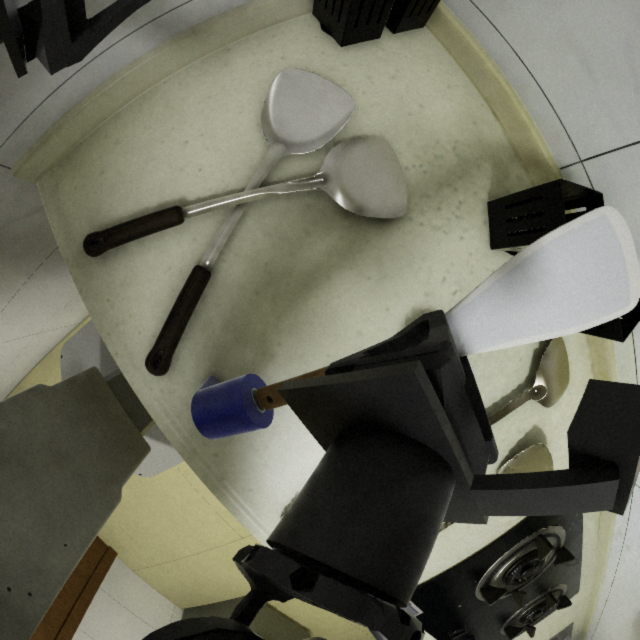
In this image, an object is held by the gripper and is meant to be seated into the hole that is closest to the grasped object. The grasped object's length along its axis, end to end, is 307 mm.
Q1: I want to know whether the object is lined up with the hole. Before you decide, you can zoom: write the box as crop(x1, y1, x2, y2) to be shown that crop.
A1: crop(210, 360, 310, 460)
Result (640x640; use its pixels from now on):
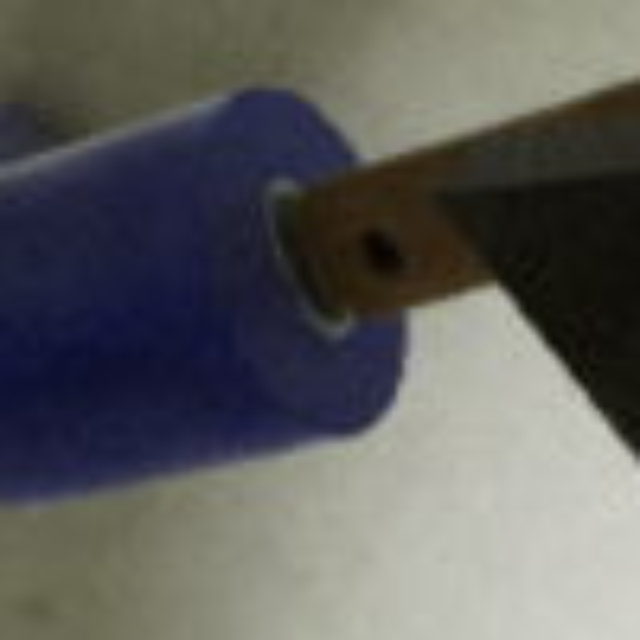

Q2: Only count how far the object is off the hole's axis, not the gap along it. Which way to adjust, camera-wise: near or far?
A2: Far.

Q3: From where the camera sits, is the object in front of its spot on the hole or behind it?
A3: in front

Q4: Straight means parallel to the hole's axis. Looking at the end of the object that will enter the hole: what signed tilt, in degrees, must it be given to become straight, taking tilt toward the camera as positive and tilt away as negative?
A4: 13°

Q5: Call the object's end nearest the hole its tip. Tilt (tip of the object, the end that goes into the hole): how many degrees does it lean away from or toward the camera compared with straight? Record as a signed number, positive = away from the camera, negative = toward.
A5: 13°
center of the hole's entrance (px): [310, 259]
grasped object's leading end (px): [322, 257]
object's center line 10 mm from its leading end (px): [374, 241]
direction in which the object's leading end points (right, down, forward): [-0.81, 0.36, 0.47]
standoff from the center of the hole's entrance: 7.3 mm
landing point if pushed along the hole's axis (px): [278, 270]
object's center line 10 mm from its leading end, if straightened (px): [383, 239]
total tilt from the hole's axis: 13°
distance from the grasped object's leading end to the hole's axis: 9.2 mm
